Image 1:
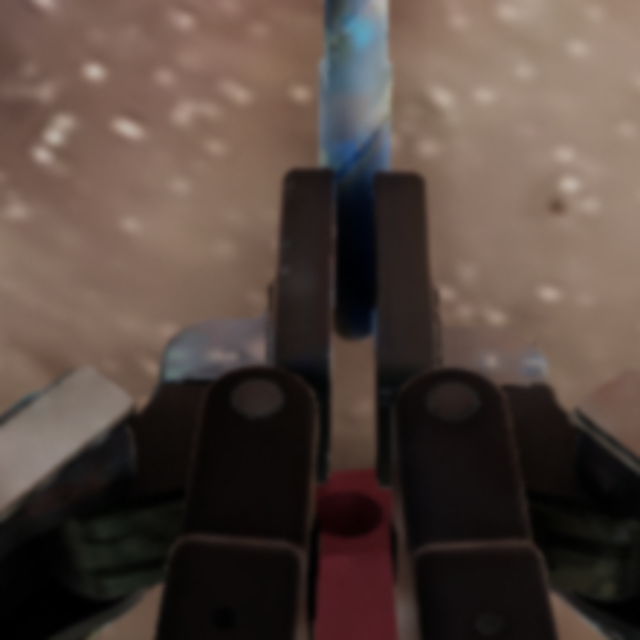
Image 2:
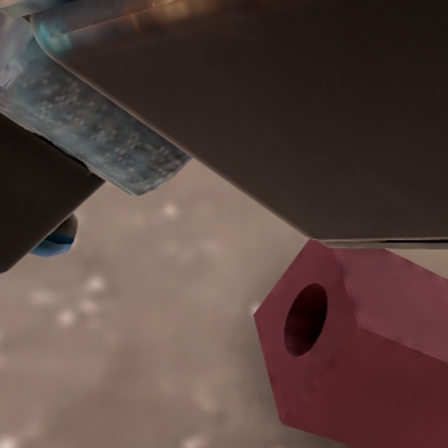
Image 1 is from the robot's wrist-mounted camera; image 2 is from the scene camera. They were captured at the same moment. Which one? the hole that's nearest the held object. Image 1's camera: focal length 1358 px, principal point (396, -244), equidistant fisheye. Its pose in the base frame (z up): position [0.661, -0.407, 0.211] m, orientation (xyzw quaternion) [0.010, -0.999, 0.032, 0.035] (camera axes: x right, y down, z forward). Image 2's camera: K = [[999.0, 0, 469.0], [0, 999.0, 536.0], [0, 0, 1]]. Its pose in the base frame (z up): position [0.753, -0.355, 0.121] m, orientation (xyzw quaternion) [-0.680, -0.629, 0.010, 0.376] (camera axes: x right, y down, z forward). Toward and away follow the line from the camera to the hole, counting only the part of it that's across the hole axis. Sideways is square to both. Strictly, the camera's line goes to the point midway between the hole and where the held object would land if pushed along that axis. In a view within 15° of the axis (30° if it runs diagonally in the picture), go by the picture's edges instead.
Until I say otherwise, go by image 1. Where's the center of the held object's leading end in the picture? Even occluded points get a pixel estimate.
(353, 333)

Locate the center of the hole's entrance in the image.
(347, 514)

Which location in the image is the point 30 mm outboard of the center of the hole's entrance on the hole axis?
(348, 357)

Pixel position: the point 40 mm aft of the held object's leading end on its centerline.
(356, 71)

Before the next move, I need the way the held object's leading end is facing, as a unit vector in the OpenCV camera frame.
[-0.02, 0.99, 0.16]

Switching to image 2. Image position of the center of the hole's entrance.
(305, 319)

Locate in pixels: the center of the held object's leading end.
(70, 234)

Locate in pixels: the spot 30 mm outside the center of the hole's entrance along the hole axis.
(99, 237)

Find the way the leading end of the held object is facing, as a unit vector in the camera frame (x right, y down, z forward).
[0.74, 0.18, 0.65]

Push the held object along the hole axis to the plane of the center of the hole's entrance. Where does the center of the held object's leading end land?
(297, 324)

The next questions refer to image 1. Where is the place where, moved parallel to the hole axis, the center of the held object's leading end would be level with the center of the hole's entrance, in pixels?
(351, 506)

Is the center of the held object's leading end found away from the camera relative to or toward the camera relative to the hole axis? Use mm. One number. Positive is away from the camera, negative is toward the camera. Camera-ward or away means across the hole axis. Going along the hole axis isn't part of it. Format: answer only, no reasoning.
1.9

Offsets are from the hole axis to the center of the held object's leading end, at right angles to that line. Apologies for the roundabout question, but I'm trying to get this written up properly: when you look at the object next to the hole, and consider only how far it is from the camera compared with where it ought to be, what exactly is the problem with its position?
It's too far from the camera

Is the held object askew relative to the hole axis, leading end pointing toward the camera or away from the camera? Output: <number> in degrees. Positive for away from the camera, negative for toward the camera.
-1

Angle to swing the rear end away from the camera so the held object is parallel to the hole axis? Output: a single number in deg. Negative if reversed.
-1
